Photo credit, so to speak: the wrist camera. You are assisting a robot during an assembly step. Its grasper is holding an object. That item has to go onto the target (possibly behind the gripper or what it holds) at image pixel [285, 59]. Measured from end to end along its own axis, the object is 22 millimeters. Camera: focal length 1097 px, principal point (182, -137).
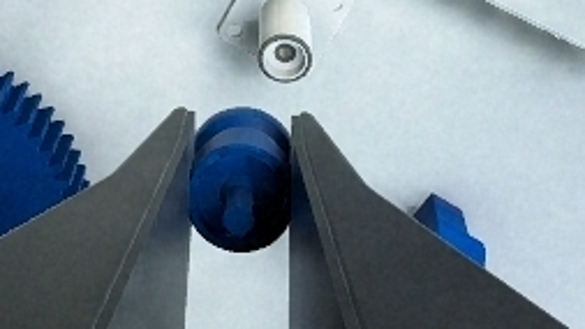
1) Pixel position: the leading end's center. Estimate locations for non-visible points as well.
(243, 159)
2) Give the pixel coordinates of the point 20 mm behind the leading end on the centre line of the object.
(238, 215)
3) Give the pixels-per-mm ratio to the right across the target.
6.5
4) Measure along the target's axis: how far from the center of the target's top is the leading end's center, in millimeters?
24 mm
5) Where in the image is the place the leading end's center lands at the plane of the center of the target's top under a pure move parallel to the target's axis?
(248, 73)
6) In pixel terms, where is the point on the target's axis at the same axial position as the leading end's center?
(285, 144)
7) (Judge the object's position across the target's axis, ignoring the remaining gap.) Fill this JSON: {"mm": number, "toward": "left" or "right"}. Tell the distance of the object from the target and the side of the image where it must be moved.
{"mm": 6, "toward": "right"}
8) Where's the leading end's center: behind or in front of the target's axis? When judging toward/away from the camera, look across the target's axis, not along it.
behind
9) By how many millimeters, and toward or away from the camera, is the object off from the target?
3 mm away from the camera.
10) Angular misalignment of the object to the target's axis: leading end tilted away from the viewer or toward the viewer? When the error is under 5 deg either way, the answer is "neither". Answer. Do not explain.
away
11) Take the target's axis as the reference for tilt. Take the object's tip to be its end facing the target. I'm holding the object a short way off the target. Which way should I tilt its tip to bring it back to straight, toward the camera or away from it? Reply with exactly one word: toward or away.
toward
